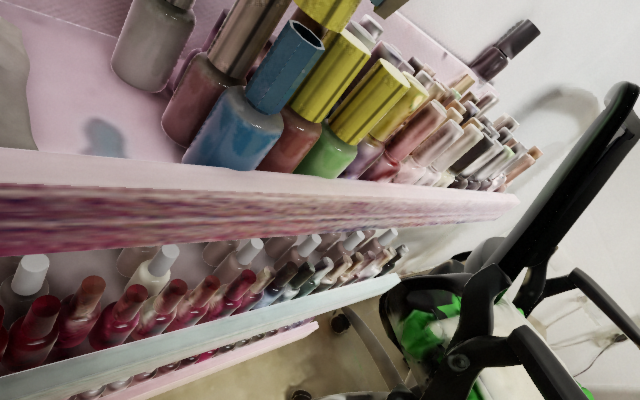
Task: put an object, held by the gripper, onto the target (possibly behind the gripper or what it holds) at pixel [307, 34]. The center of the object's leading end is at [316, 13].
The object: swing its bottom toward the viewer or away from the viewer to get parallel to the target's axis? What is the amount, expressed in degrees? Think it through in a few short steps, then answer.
If it were straight, the object would be seen about 79° from end-on
It's seen about 79° from end-on
Its top leans 79 - 79 = 0°
Answer: 0°
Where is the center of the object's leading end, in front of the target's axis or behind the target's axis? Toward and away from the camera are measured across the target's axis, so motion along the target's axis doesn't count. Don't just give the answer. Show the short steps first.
Bottom at [316, 13], target at [307, 34]
Gap along the axis ≈ 8.2 mm
Pushed straight on, it lands at [302, 33]
Its miss has a component of 2.1 px toward the viewer
Scale that way ≈ 0.73 px/mm
Offset = 2.1 / 0.73 = 2.9 mm
Answer: in front
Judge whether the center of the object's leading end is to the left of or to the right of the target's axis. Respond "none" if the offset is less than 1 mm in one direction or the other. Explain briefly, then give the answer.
Bottom at [316, 13], target at [307, 34]
Gap along the axis ≈ 8.2 mm
Pushed straight on, it lands at [302, 33]
Its miss has a component of 4.7 px to the left
Scale that way ≈ 2.94 px/mm
Offset = 4.7 / 2.94 = 1.6 mm
Answer: left
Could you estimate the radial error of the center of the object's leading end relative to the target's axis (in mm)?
3.3
